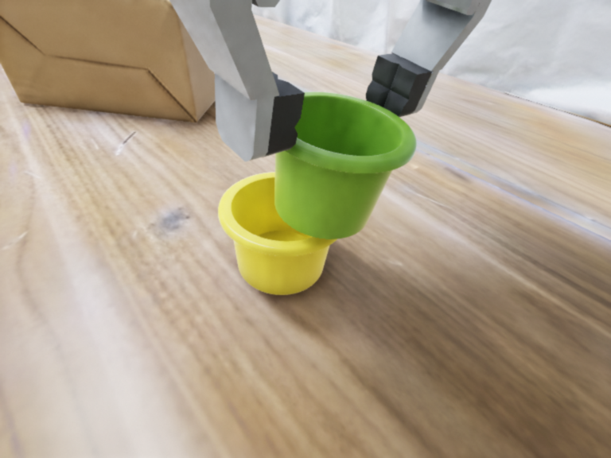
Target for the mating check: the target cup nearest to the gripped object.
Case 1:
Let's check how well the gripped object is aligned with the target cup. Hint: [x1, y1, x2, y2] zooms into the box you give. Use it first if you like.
[160, 0, 460, 300]
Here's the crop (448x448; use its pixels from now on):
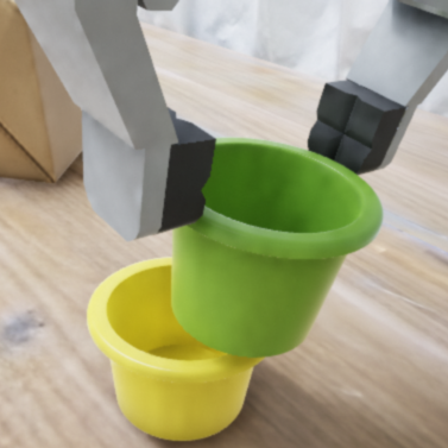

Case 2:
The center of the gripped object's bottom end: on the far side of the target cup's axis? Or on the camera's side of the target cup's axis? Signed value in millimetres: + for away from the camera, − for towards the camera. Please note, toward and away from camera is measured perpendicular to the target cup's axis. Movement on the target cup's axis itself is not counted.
-3.4

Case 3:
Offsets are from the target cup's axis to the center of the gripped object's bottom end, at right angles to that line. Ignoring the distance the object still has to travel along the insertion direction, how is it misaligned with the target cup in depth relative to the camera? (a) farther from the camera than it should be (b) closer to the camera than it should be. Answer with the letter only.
b

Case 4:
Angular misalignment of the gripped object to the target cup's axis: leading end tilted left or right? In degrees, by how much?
left, 3°

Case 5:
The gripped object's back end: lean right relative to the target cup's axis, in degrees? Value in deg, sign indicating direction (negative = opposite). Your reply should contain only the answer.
3

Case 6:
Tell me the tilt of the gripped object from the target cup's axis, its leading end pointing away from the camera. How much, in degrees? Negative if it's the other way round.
3

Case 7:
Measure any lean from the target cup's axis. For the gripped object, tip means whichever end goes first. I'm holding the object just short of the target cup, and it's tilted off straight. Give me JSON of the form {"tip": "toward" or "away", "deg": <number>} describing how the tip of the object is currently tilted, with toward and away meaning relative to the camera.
{"tip": "away", "deg": 3}
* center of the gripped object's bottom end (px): x=242, y=307
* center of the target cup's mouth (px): x=185, y=305
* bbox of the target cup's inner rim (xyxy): [106, 263, 262, 359]
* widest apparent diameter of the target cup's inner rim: 156 px
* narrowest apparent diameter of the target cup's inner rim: 95 px
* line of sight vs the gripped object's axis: 51°
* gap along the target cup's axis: 4.1 mm
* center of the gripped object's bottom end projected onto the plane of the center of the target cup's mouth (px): x=240, y=318
